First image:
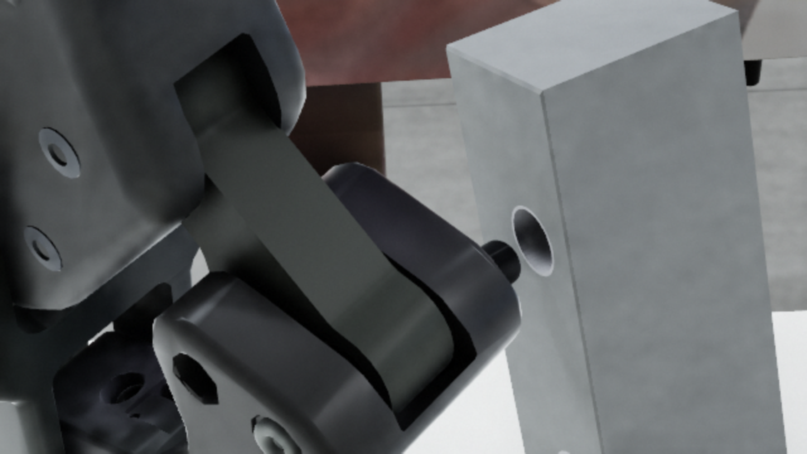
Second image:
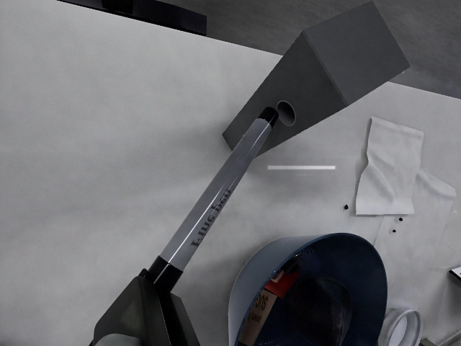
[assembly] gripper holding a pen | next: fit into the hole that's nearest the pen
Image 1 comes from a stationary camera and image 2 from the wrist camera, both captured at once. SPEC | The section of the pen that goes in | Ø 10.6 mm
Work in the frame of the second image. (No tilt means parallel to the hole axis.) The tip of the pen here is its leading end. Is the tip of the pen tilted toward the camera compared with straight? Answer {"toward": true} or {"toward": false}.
{"toward": false}

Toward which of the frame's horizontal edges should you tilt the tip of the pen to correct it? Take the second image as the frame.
Toward the bottom edge

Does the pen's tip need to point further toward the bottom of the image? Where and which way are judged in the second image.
Yes

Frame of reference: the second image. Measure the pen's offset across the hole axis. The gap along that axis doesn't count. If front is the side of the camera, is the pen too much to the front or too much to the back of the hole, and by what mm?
Too much to the back, 4 mm.

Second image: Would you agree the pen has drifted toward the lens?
No

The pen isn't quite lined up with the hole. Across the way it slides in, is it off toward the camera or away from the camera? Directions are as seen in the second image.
away

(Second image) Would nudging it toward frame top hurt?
Yes

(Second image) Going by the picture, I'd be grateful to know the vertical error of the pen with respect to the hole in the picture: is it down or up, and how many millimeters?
Up, 4 mm
